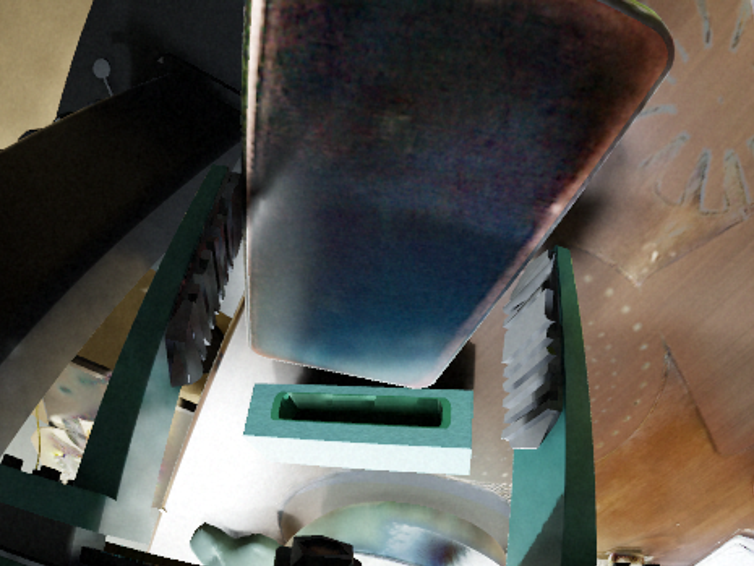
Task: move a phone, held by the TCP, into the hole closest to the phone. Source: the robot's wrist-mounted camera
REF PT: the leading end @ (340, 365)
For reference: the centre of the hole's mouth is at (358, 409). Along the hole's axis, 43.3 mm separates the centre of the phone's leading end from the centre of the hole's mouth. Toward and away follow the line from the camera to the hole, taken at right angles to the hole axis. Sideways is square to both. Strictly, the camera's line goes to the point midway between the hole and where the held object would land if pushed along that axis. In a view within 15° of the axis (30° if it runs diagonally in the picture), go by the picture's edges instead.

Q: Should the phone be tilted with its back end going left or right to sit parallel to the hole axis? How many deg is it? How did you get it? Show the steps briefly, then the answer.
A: Leading end at (340, 365)
50 mm back along its center line: (362, 297)
If it were straight, that would be at (306, 287)
The difference has a component of 47.3 px right
At about 3.25 px/mm, that's 47.3 / 3.25 = 14.6 mm
Its back end leans asin(14.6 / 50) = 17° that way, so its leading end points left
So: 17° left

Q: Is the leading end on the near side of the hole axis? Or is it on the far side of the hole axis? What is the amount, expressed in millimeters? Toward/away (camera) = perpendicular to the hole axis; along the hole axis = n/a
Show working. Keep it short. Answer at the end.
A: Leading end at (340, 365), hole at (358, 409)
Gap along the axis ≈ 43.3 mm
Pushed straight in, it lands at (359, 410)
Its miss has a component of 1.0 px to the near side
Scale that way ≈ 1.9 px/mm
Offset = 1.0 / 1.9 = 0.5 mm
So: 0.5 mm to the near side

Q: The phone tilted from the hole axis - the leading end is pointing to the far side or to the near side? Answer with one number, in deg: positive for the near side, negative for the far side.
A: -12
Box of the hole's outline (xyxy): [277, 392, 443, 427]
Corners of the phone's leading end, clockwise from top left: (260, 340), (420, 373), (419, 390), (256, 357)
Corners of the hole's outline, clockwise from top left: (282, 392), (443, 399), (441, 427), (277, 418)
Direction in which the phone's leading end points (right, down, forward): [-0.18, 0.37, 0.91]
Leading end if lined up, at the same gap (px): (338, 364)
